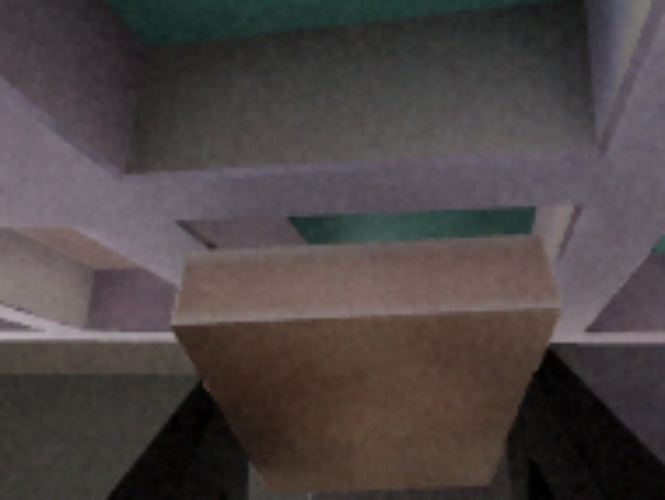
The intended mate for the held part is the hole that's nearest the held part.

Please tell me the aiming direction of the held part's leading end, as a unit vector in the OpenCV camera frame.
[-0.02, -0.80, 0.59]
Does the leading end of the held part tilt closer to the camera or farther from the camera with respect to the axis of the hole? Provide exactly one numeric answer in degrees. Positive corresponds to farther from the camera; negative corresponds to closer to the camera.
20.7
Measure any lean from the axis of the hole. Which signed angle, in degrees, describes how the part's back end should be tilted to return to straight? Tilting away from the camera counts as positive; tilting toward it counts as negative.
+20.7°
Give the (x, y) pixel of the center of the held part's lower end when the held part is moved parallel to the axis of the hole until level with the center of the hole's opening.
[373, 289]
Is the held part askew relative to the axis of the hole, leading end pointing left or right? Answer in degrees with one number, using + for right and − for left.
-4.0
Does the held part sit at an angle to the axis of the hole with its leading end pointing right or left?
left
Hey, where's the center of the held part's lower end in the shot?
[371, 362]
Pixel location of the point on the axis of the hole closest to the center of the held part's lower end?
[399, 363]
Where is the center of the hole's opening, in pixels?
[401, 290]
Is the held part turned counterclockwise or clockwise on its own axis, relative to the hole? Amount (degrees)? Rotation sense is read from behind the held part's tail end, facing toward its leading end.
8.5° clockwise
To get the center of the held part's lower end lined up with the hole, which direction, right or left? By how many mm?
4.0 mm right
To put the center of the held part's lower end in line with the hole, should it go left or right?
right
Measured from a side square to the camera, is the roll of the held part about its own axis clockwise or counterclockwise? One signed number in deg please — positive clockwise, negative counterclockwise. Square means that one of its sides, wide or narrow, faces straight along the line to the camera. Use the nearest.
-1.0
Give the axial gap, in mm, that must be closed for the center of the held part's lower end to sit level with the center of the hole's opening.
10.7 mm
